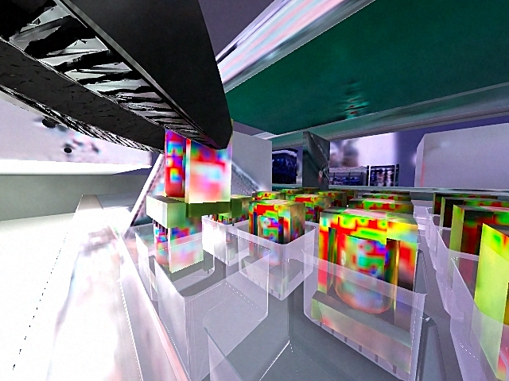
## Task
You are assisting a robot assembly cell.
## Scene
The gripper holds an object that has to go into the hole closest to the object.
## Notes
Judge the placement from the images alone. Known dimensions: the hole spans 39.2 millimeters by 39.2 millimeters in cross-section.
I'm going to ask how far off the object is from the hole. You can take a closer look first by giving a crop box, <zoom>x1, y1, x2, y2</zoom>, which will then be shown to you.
<zoom>60, 50, 320, 310</zoom>
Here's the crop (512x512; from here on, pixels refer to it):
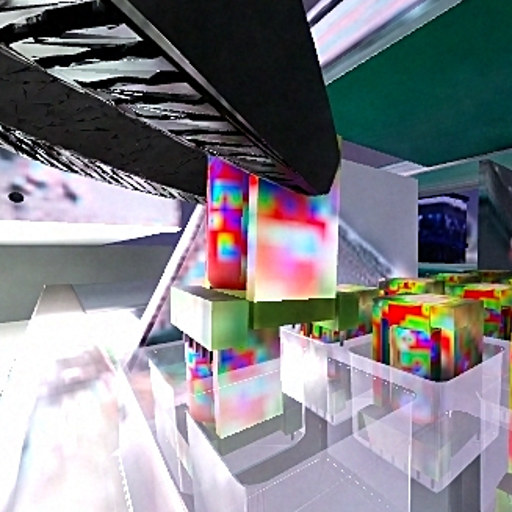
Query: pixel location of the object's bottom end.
[265, 344]
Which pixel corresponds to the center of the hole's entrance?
[300, 396]
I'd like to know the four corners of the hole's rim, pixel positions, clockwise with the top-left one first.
[178, 397], [323, 355], [421, 395], [246, 492]
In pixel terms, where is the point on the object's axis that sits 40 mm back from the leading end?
[269, 188]
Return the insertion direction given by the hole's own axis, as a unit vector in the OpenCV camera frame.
[0.01, 1.00, 0.08]
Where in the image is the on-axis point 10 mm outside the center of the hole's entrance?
[298, 355]
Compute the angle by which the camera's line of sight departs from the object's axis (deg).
75°
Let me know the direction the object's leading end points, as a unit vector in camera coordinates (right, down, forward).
[-0.05, 1.00, 0.04]
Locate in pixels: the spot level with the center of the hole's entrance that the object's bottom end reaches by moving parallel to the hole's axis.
[266, 382]
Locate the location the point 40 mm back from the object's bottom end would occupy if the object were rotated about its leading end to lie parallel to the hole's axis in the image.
[258, 186]
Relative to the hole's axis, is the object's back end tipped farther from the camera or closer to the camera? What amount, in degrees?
Farther, 1°
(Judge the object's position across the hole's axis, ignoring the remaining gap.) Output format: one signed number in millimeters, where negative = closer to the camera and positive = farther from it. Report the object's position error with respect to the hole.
11.2
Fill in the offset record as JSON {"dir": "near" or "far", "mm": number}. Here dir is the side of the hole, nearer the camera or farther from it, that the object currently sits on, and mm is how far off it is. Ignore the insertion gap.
{"dir": "far", "mm": 11.2}
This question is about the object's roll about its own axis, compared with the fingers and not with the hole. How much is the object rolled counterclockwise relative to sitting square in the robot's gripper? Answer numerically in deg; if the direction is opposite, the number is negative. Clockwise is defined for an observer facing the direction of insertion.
-1
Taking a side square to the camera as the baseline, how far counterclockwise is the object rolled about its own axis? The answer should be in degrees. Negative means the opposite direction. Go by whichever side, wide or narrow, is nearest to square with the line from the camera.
25
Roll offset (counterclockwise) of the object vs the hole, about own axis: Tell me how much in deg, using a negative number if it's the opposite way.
0
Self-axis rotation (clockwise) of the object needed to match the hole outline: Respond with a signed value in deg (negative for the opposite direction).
0
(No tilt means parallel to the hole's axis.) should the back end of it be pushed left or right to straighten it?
left
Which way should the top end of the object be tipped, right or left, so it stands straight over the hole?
It should be tipped left.
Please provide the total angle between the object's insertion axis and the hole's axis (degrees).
4°
